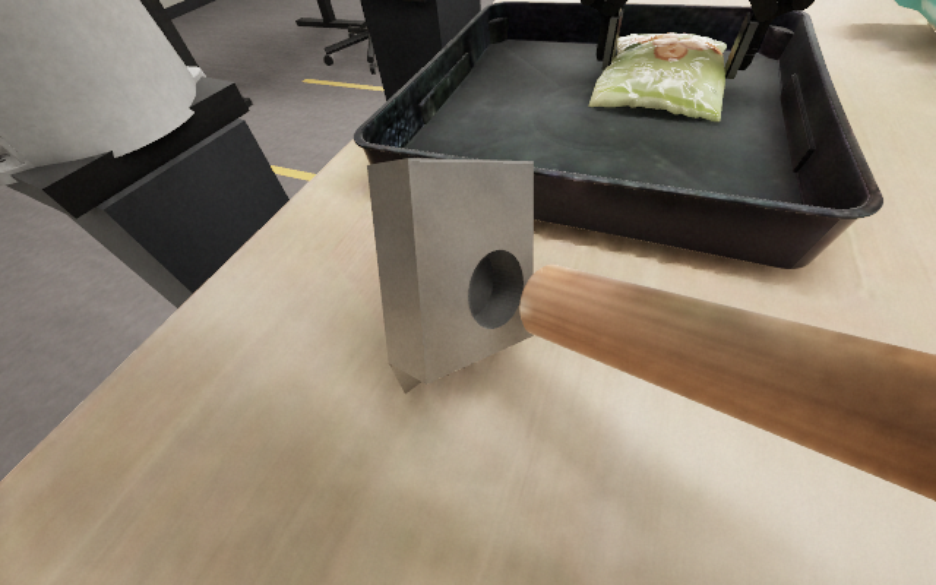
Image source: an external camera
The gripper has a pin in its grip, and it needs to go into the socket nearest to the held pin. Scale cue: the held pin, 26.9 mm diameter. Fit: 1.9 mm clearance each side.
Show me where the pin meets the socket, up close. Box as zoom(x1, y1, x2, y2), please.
zoom(450, 40, 900, 490)
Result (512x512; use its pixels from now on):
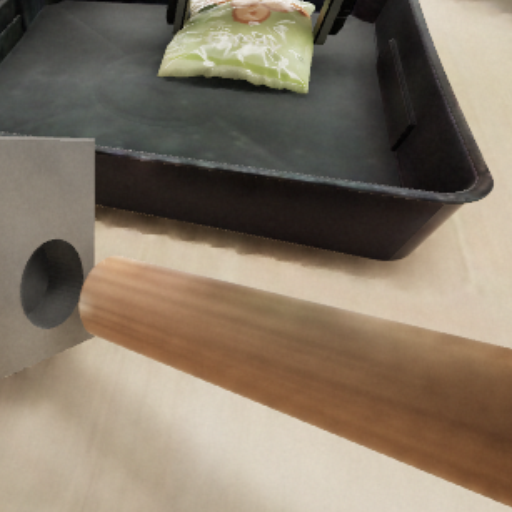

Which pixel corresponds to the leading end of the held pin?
(103, 294)

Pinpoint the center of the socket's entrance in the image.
(53, 284)

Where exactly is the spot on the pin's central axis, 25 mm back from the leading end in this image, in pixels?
(173, 317)

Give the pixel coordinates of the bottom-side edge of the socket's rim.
(44, 329)

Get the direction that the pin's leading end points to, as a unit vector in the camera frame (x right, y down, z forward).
[-0.67, -0.25, 0.70]

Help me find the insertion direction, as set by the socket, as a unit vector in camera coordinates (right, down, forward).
[-0.67, -0.16, 0.72]

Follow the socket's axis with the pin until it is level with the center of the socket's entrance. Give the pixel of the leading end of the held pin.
(70, 287)

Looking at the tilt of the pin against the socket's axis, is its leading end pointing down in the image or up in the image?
Up

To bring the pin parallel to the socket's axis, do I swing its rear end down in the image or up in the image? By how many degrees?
4.8 degrees up

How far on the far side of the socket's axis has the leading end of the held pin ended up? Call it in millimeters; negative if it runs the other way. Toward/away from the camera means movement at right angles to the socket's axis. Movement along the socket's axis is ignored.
9

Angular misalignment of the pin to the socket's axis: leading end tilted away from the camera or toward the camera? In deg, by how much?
1.2 degrees toward

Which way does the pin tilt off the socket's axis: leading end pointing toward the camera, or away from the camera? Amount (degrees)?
1.2 degrees toward

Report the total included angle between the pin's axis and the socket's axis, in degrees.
5.0
